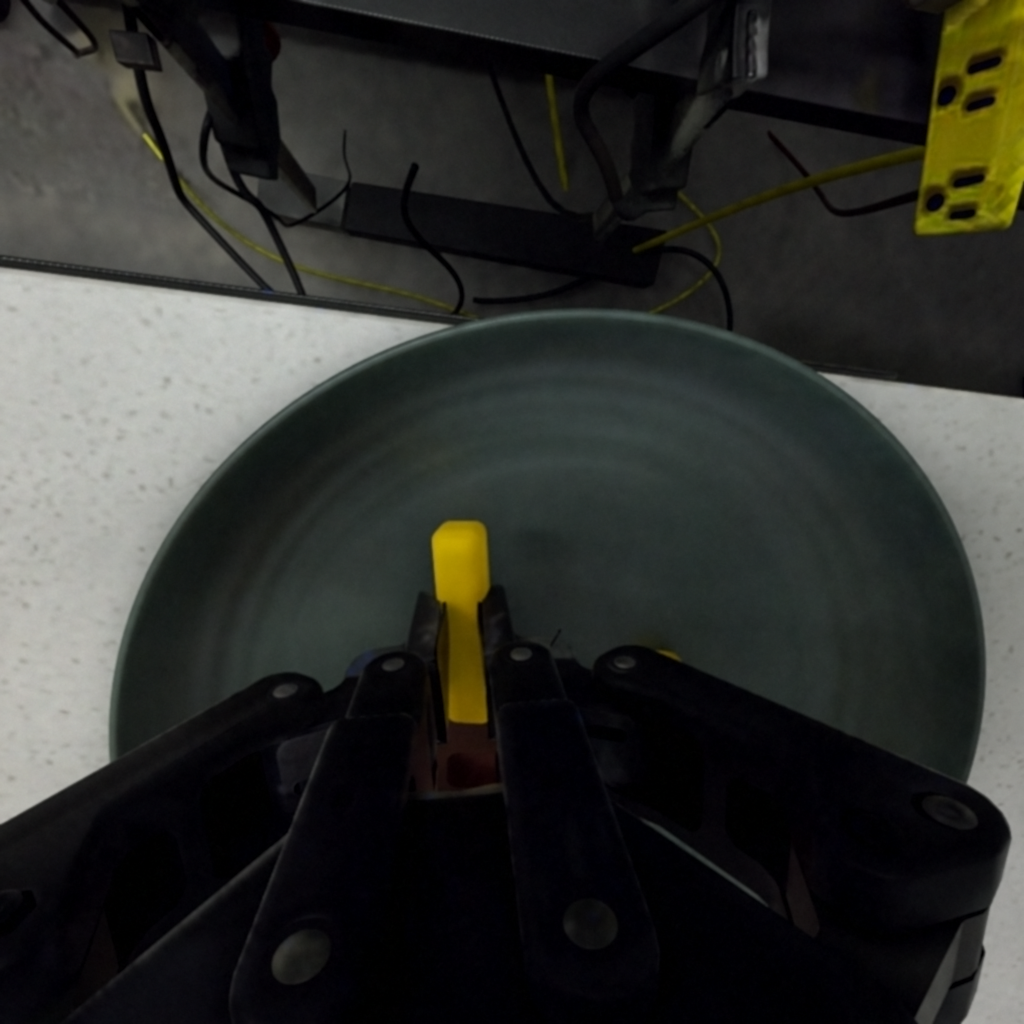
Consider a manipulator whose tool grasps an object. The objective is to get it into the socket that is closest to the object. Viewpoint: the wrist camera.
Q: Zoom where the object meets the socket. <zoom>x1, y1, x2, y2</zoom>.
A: <zoom>310, 510, 620, 820</zoom>
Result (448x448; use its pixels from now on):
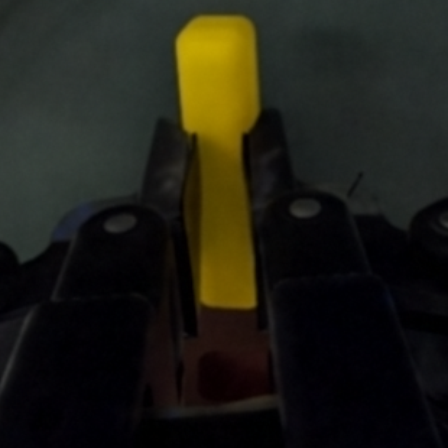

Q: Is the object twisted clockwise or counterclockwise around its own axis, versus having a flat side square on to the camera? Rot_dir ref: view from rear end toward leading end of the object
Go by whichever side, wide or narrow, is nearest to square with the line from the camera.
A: clockwise

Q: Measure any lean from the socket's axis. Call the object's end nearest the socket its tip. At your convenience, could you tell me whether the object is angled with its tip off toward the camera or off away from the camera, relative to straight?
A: Away

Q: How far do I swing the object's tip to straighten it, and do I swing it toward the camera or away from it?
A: 2°, toward the camera

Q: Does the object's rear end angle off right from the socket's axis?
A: no

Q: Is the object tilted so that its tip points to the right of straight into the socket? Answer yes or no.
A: yes

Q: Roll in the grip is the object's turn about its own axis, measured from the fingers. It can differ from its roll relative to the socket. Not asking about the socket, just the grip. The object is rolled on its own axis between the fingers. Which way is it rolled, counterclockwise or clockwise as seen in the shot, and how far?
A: Clockwise, 13°

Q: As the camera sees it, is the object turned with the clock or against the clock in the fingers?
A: with

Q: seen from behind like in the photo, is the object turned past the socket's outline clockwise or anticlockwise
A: clockwise

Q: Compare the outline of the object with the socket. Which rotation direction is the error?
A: Clockwise

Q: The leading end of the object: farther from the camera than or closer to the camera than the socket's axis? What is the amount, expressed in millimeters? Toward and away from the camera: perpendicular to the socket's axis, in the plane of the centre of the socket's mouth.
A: 5 mm farther

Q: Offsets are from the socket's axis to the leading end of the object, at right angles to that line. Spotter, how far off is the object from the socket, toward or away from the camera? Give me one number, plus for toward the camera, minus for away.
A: -5 mm

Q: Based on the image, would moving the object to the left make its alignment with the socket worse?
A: Yes

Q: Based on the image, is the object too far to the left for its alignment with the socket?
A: Yes
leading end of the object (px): (234, 294)
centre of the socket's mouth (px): (235, 374)
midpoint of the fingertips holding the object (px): (220, 160)
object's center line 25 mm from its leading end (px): (225, 171)
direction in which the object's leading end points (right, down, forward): [0.04, 0.96, 0.26]
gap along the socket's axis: 13 mm
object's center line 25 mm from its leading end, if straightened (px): (240, 169)
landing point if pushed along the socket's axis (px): (231, 356)
